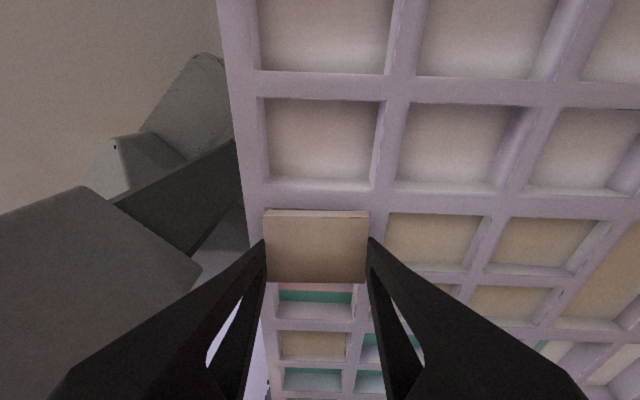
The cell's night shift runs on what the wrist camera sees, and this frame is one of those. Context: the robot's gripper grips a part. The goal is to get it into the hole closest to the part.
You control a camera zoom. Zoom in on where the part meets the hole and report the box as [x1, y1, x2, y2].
[220, 130, 440, 350]
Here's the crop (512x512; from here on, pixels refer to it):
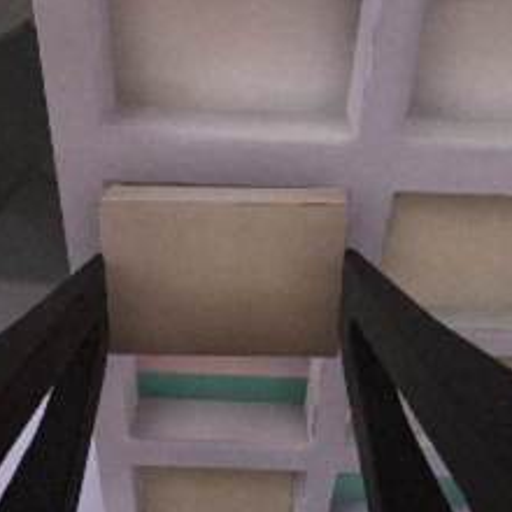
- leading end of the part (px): (224, 262)
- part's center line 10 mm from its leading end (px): (223, 283)
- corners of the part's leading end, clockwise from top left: (109, 185), (340, 188), (330, 332), (118, 330)
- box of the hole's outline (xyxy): [104, 180, 350, 324]
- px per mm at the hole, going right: 4.0
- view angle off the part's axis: 27°
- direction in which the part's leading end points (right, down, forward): [0.01, -0.26, 0.97]
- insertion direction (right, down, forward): [0.02, -0.44, 0.90]
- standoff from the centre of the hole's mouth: 5 mm
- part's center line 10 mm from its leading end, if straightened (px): (223, 290)
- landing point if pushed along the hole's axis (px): (225, 249)
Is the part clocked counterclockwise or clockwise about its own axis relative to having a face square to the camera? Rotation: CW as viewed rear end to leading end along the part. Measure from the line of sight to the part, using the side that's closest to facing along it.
counterclockwise
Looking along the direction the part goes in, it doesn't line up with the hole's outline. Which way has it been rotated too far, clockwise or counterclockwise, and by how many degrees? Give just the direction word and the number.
counterclockwise 2
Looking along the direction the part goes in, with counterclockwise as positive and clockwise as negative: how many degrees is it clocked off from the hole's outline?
2°
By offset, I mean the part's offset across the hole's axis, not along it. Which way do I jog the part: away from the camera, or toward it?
away
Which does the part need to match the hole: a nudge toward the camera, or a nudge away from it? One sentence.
It needs a nudge away from the camera.
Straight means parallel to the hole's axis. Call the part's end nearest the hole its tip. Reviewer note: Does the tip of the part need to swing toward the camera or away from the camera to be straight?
The tip needs to swing 11° toward the camera.
